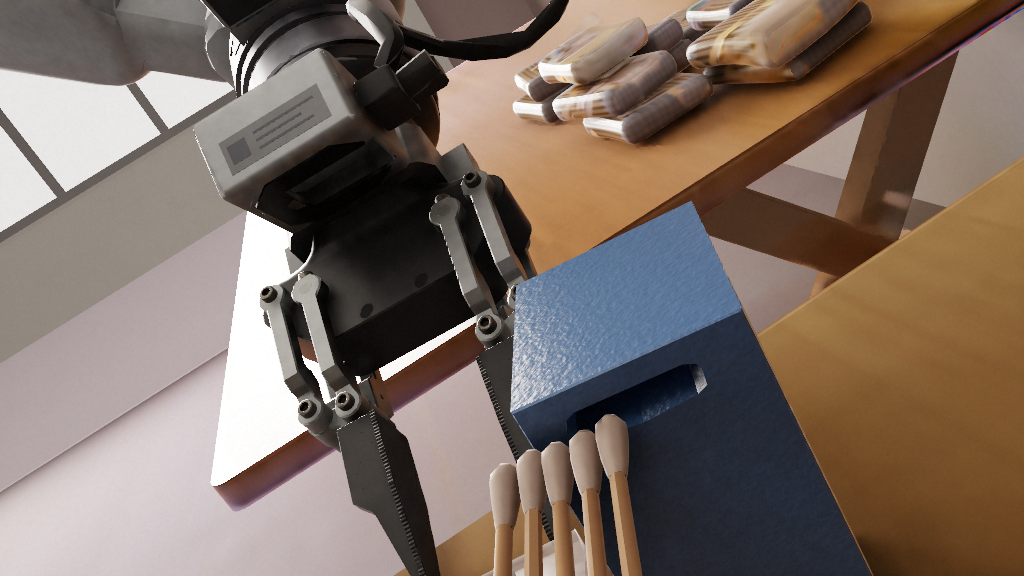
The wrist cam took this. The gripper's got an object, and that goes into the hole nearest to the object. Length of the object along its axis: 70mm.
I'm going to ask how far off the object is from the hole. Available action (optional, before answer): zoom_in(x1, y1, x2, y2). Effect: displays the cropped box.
zoom_in(310, 86, 800, 576)
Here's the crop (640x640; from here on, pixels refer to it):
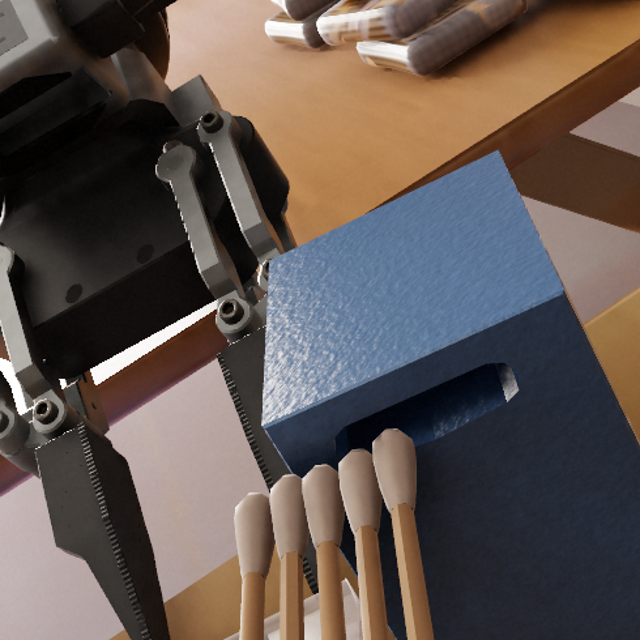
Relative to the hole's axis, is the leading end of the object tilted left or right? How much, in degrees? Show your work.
Leading end at (326, 467)
20 mm back along its center line: (333, 587)
If it were straight, that would be at (331, 587)
The difference has a component of 1.3 px right
At about 10.63 px/mm, that's 1.3 / 10.63 = 0.1 mm
Its rear end leans asin(0.1 / 20) = 0° that way
So: 0°
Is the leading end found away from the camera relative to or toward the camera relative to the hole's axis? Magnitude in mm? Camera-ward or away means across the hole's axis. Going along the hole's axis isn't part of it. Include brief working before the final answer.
Leading end at (326, 467), hole at (426, 417)
Gap along the axis ≈ 3.1 mm
Pushed straight in, it lands at (325, 452)
Its miss has a component of 24.6 px away from the camera
Scale that way ≈ 7.73 px/mm
Offset = 24.6 / 7.73 = 3.2 mm
So: Away, 3.2 mm
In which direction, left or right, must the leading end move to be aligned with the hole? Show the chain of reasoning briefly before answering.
Leading end at (326, 467), hole at (426, 417)
Gap along the axis ≈ 3.1 mm
Pushed straight in, it lands at (325, 452)
Its miss has a component of 104.1 px left
Scale that way ≈ 9.09 px/mm
Offset = 104.1 / 9.09 = 11.5 mm
So: Right
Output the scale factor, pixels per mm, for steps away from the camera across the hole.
7.8
